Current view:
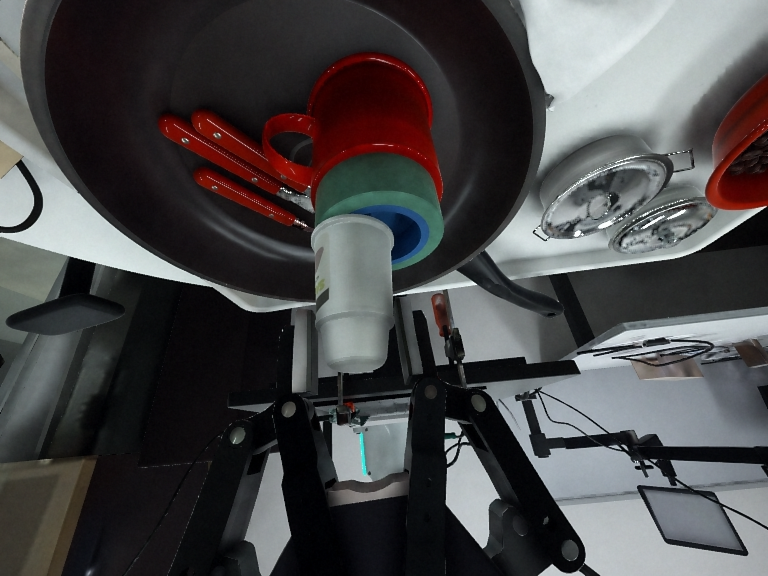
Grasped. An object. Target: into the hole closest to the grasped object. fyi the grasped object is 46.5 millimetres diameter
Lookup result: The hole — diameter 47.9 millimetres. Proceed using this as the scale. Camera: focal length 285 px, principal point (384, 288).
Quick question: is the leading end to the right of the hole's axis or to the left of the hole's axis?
left

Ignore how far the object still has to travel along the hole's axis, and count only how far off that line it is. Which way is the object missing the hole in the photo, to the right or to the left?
It's missing it to the left.

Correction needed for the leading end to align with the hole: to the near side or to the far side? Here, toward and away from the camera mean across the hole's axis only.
far side
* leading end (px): (353, 241)
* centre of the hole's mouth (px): (380, 240)
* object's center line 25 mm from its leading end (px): (354, 279)
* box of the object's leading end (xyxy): [311, 213, 393, 263]
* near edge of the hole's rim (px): (379, 211)
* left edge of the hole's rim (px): (338, 243)
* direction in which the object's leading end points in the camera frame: [-0.07, -0.89, 0.46]
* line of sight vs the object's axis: 53°
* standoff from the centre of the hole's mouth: 1.1 mm
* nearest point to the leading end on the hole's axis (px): (380, 241)
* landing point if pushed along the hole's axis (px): (353, 239)
